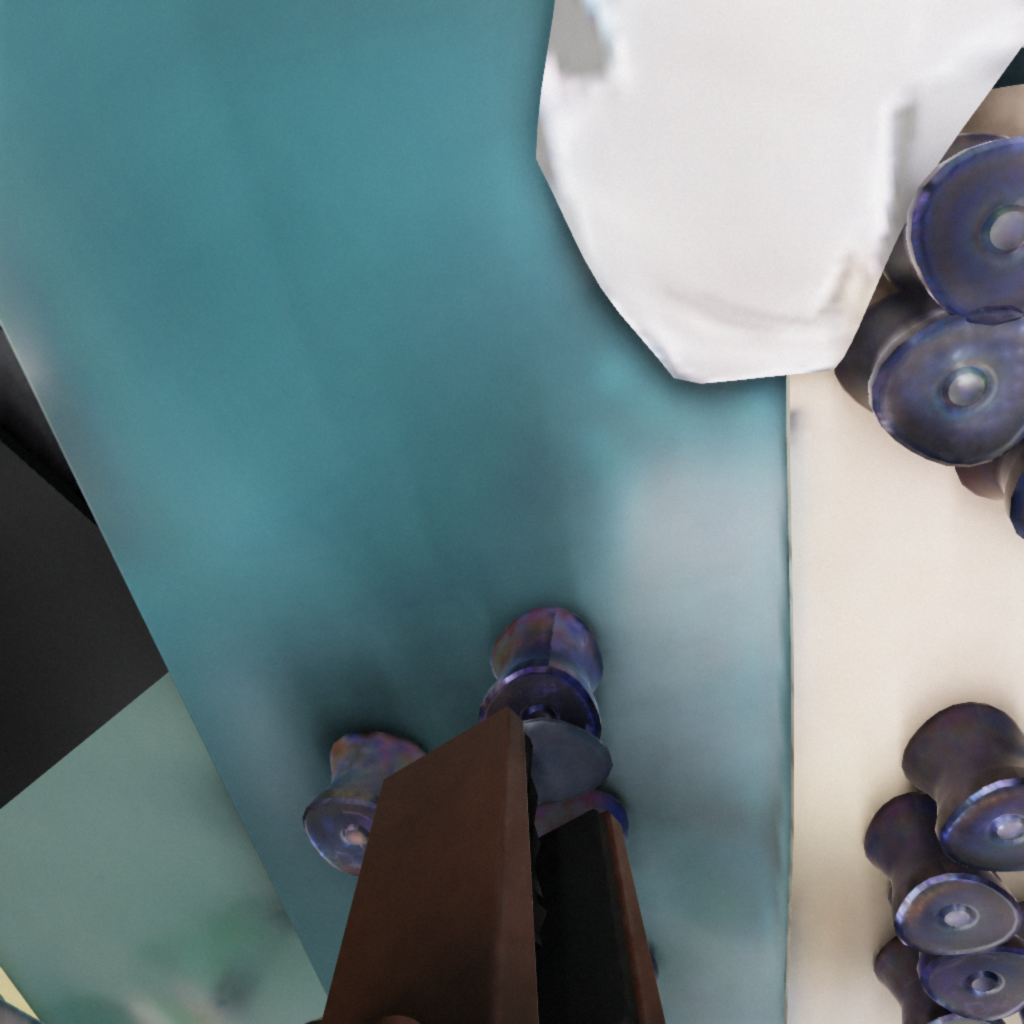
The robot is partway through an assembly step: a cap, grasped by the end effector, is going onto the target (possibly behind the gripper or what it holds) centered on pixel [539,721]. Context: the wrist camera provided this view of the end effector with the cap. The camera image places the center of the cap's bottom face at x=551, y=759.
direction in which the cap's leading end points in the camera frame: [0.03, -0.49, 0.87]
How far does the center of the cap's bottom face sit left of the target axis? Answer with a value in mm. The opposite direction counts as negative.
-2.8
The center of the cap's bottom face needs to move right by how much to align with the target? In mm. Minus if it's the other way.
-2.8
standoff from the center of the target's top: 9.8 mm
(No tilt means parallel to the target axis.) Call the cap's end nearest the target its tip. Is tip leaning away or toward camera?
toward
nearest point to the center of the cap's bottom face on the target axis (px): x=535, y=759
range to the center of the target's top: 14.8 cm
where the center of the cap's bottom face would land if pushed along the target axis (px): x=555, y=721
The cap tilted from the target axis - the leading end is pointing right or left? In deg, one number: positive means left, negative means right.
+5
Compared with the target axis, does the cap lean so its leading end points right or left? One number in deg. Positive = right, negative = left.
-5
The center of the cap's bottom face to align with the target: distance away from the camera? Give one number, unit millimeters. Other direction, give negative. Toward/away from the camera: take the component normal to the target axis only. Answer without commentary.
+0.4
